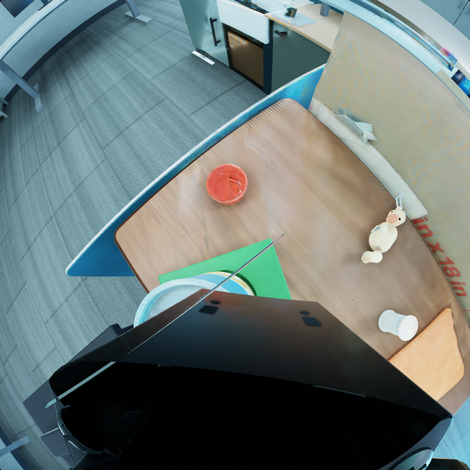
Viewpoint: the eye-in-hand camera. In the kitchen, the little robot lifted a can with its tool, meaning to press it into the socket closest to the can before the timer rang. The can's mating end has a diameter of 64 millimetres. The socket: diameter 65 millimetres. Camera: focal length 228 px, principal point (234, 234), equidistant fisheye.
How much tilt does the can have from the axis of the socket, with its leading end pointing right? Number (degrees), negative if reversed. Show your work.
Leading end at (218, 310)
10 mm back along its center line: (216, 312)
If it were straight, that would be at (216, 312)
The difference has a component of 0.1 px left
At about 1.27 px/mm, that's 0.1 / 1.27 = 0.1 mm
Its rear end leans asin(0.1 / 10) = 1° that way, so its leading end points right
Answer: 1

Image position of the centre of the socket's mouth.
(223, 304)

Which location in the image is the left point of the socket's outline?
(189, 302)

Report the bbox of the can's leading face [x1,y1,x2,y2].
[181, 271, 257, 345]

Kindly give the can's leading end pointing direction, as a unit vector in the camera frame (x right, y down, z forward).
[0.10, 0.10, 0.99]

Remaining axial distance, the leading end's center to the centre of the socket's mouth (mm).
Can't tell exactly when looking along the axis: about 24 to 47 mm. A side view would settle it.

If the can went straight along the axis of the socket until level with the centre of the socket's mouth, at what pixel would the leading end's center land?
(223, 305)
